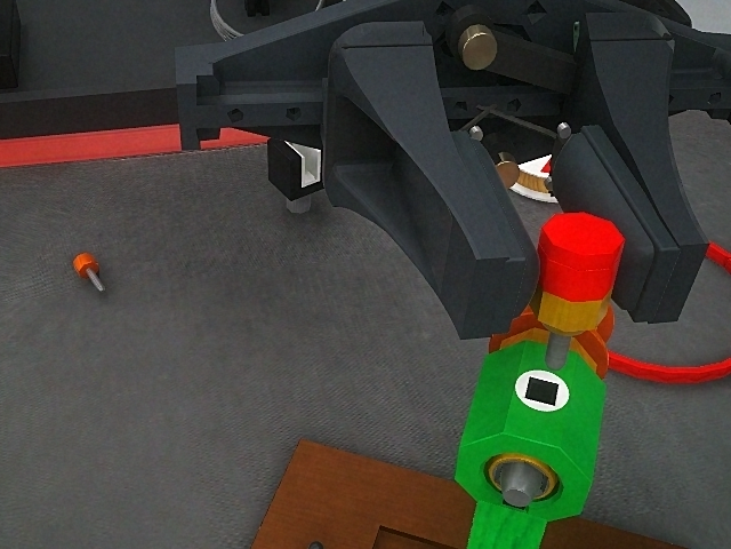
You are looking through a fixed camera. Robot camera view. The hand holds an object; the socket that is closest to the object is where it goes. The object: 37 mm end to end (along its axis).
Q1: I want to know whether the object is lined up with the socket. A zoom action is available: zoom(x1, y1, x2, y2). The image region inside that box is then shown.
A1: zoom(410, 250, 640, 480)
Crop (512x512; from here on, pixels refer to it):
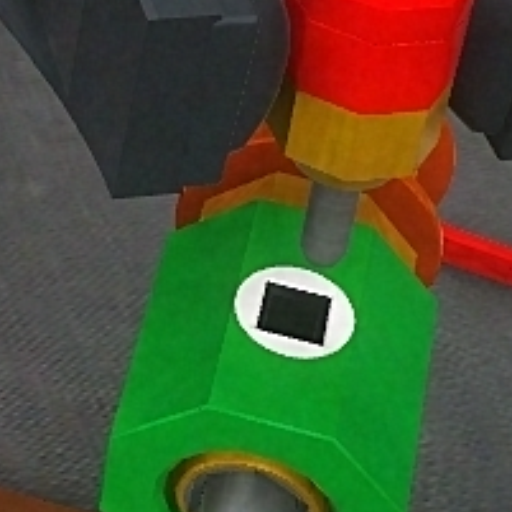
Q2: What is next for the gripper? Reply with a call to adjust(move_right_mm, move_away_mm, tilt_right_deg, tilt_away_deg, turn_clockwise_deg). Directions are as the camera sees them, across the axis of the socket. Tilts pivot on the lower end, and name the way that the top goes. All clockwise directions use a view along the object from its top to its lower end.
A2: adjust(-1.1, 2.7, 3, -7, 0)
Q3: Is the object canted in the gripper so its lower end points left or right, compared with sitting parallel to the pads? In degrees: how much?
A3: 0 deg
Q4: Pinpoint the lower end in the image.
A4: (320, 259)
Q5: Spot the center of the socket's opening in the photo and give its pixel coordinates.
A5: (294, 311)
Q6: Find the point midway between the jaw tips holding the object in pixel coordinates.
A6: (387, 95)
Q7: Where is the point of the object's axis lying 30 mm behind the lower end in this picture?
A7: (372, 21)
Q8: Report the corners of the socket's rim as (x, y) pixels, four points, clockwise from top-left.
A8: (269, 281), (329, 297), (319, 342), (259, 325)
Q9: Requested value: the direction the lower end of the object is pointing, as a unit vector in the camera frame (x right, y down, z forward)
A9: [-0.05, 0.82, 0.58]
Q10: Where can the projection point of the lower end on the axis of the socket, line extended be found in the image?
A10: (314, 238)
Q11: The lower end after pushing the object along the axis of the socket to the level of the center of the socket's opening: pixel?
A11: (299, 332)
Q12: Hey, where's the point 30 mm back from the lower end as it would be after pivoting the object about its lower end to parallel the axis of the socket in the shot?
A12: (381, 45)
